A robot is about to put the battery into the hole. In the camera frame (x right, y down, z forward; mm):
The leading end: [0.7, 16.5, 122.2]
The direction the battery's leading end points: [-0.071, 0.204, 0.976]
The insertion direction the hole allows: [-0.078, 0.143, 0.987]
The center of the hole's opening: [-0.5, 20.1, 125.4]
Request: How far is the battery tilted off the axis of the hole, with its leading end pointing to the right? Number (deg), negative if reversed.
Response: 0
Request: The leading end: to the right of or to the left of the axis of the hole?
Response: Right
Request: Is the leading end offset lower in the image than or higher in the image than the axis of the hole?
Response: Higher
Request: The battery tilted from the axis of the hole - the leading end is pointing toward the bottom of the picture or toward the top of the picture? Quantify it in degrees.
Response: 4° down
